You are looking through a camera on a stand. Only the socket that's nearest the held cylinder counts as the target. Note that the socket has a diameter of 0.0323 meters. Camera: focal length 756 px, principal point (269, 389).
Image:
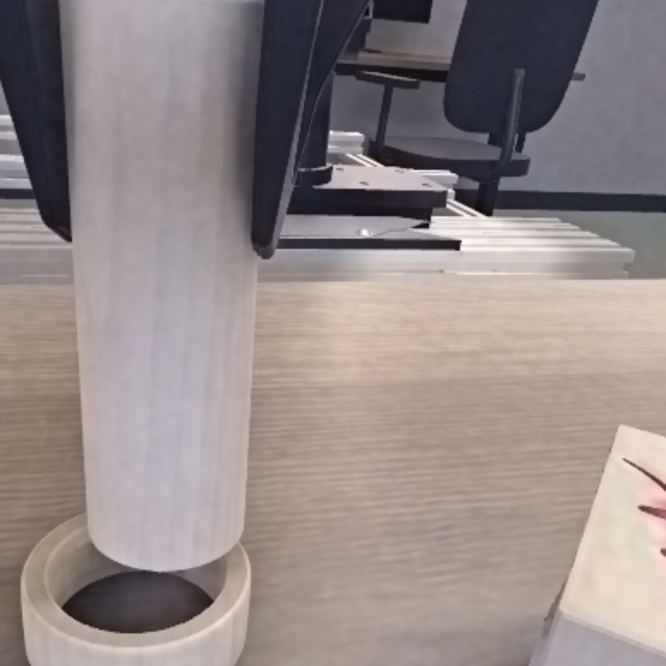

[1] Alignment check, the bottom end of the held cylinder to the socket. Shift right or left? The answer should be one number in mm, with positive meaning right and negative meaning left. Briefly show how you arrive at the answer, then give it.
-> Bottom at (166, 521), socket at (139, 566)
Gap along the axis ≈ 4.3 mm
Pushed straight in, it lands at (166, 539)
Its miss has a component of 27.0 px right
Scale that way ≈ 5.27 px/mm
Offset = 27.0 / 5.27 = 5.1 mm
=> -5.1

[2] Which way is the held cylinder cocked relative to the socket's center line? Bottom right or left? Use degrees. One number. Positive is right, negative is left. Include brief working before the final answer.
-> Bottom at (166, 521)
50 mm back along its center line: (168, 273)
If it were straight, that would be at (173, 274)
The difference has a component of 5.2 px left
At about 6.08 px/mm, that's 5.2 / 6.08 = 0.9 mm
Its top leans asin(0.9 / 50) = 1° that way, so its bottom points right
=> 1

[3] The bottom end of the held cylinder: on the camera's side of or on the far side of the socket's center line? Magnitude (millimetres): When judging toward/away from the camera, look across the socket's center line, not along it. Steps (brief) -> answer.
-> Bottom at (166, 521), socket at (139, 566)
Gap along the axis ≈ 4.3 mm
Pushed straight in, it lands at (166, 539)
Its miss has a component of 26.5 px away from the camera
Scale that way ≈ 3.32 px/mm
Offset = 26.5 / 3.32 = 8.0 mm
=> 8.0 mm to the far side

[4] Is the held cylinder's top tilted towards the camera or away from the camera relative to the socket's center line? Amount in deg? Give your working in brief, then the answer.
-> Bottom at (166, 521)
50 mm back along its center line: (168, 273)
If it were straight, that would be at (173, 274)
The difference has a component of 1.1 px away from the camera
At about 1.88 px/mm, that's 1.1 / 1.88 = 0.6 mm
Its top leans asin(0.6 / 50) = 1° that way, so its bottom points towards the camera
=> 1° away
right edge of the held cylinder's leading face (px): (243, 519)
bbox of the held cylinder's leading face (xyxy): [87, 479, 243, 571]
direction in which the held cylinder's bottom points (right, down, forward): [-0.06, 0.90, 0.43]
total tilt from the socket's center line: 1°
